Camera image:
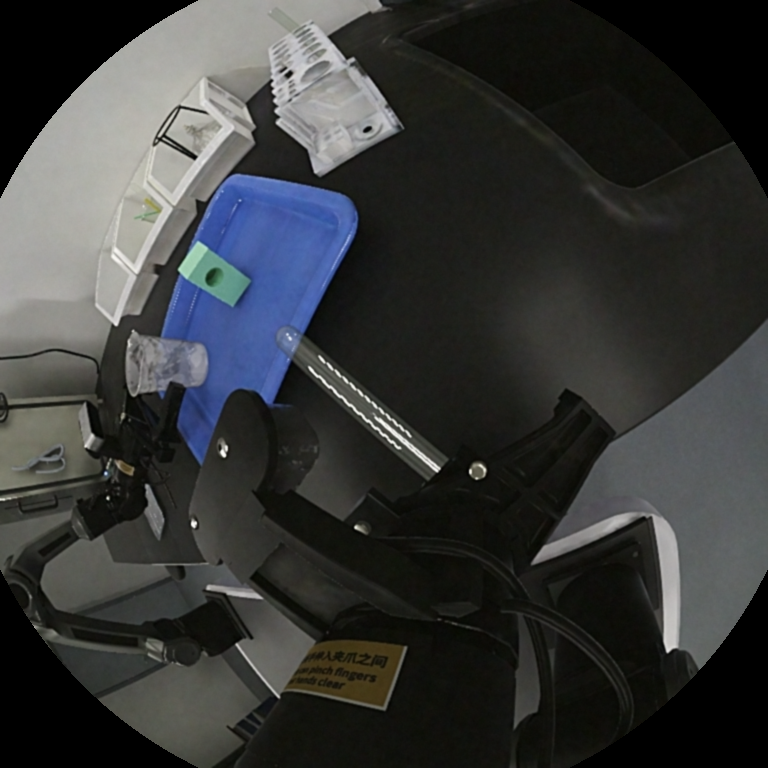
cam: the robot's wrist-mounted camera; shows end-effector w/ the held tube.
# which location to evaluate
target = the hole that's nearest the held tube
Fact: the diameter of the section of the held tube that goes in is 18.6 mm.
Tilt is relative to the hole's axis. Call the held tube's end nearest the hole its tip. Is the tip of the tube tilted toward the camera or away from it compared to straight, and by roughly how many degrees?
Toward the camera, 10°
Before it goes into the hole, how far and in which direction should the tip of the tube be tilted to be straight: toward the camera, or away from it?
10° away from the camera
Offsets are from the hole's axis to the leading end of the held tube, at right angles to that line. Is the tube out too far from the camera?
No
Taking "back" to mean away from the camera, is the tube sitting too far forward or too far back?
too far forward
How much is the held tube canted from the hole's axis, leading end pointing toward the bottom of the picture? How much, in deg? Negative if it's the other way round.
-3
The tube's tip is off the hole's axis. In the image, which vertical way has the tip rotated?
Up
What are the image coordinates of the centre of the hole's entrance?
x=214, y=277
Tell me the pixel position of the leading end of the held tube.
x=279, y=331
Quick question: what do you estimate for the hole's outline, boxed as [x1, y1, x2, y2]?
[205, 267, 223, 287]
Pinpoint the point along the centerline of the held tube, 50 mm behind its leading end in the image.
x=327, y=374
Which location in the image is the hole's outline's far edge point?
x=220, y=282
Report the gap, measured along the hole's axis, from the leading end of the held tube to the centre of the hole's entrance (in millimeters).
139 mm
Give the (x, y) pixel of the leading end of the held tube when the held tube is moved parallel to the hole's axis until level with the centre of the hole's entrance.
x=207, y=270
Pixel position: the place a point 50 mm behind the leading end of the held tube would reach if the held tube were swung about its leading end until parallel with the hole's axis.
x=325, y=367
